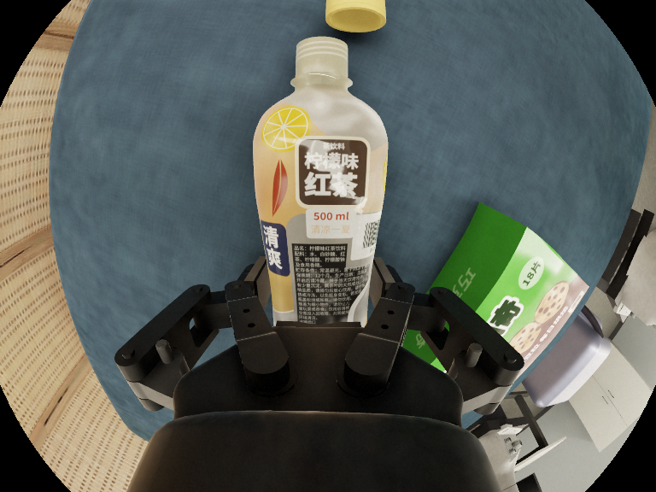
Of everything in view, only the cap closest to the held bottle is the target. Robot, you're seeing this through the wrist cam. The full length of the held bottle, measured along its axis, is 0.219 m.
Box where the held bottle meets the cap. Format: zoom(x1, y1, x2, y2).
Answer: zoom(220, 0, 490, 270)
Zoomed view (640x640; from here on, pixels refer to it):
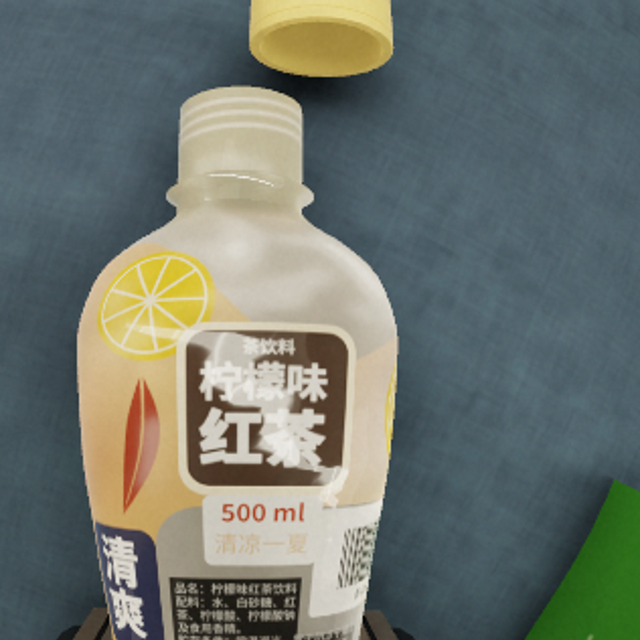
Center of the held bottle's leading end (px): (241,112)
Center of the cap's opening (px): (321,49)
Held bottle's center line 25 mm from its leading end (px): (239,214)
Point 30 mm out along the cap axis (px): (321,166)
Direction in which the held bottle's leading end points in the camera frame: [0.01, -0.94, -0.34]
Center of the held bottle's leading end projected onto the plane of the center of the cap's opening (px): (242,50)

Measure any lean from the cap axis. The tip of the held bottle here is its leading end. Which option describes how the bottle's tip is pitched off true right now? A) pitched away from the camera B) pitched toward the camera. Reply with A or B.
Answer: A

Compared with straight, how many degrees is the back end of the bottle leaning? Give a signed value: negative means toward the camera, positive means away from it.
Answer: -4°

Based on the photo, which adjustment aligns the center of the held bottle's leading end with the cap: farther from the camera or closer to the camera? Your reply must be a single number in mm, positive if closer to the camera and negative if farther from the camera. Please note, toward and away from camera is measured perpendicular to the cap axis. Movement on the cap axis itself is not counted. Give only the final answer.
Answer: 1.1

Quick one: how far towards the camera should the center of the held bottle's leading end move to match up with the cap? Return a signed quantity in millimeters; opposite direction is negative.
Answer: 1.1

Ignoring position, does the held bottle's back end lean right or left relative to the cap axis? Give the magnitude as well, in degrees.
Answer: 0°
